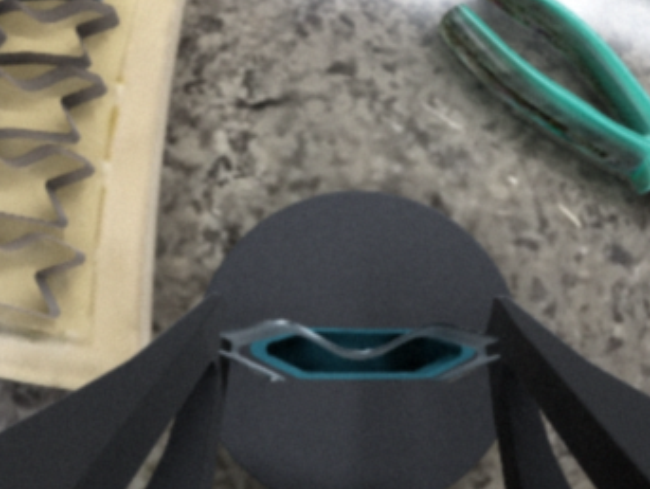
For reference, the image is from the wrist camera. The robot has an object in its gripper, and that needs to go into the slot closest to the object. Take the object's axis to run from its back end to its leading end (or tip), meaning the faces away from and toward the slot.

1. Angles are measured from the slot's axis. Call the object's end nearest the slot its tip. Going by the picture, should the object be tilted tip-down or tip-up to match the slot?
tip-up

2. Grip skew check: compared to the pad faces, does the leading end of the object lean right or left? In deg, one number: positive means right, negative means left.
0

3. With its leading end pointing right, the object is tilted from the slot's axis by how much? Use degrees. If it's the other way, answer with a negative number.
9

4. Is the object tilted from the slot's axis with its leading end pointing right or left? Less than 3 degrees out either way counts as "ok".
Right

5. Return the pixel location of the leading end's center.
(358, 358)

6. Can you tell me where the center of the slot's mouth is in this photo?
(367, 354)

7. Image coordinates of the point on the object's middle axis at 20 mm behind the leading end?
(359, 353)

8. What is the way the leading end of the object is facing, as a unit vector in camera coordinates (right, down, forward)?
[-0.03, 0.45, 0.89]

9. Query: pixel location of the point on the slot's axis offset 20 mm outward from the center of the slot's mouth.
(381, 356)

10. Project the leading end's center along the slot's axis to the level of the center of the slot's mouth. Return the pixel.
(339, 353)
